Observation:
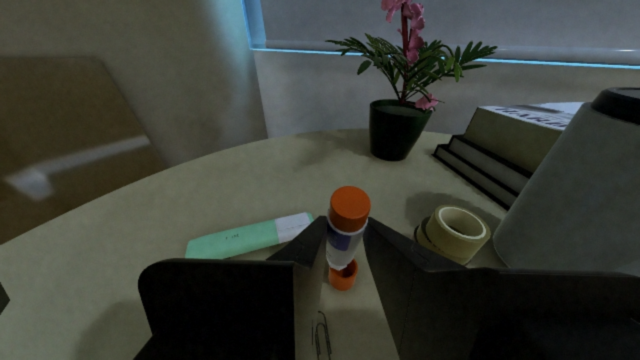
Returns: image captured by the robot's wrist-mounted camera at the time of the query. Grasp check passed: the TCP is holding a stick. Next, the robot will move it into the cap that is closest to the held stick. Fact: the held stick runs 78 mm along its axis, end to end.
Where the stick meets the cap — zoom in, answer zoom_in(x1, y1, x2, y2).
zoom_in(270, 170, 400, 300)
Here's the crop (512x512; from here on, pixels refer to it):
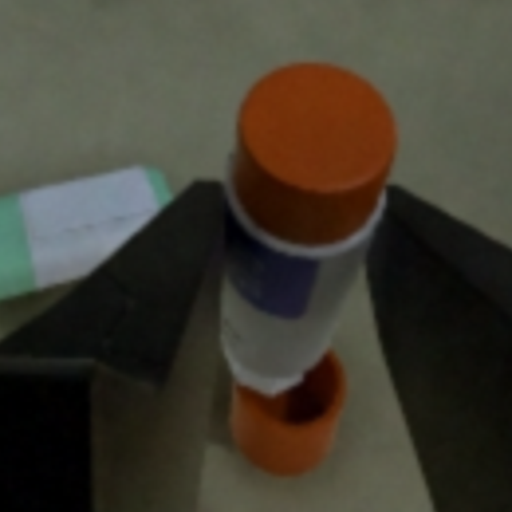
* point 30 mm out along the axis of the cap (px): (307, 283)
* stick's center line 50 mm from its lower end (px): (293, 232)
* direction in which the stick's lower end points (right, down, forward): [0.00, 0.65, 0.76]
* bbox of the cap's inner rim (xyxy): [242, 333, 338, 425]

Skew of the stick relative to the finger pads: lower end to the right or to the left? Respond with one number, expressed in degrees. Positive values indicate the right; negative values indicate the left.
0

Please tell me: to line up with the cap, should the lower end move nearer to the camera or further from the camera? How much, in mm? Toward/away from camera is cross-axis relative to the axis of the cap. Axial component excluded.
nearer, 2.2 mm

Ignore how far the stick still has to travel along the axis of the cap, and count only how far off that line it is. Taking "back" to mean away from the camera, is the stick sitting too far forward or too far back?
too far back

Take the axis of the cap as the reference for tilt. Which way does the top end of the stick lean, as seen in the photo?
Right

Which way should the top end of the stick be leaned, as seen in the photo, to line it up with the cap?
Left
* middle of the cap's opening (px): (290, 377)
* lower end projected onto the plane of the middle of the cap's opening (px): (265, 360)
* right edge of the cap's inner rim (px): (338, 388)
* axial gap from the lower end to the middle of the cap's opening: 3.9 mm

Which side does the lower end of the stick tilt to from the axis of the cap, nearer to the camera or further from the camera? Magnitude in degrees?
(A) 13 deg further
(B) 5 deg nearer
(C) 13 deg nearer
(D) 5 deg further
A

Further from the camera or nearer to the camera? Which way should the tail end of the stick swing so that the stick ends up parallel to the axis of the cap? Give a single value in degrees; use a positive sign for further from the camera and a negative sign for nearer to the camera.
13
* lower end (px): (267, 349)
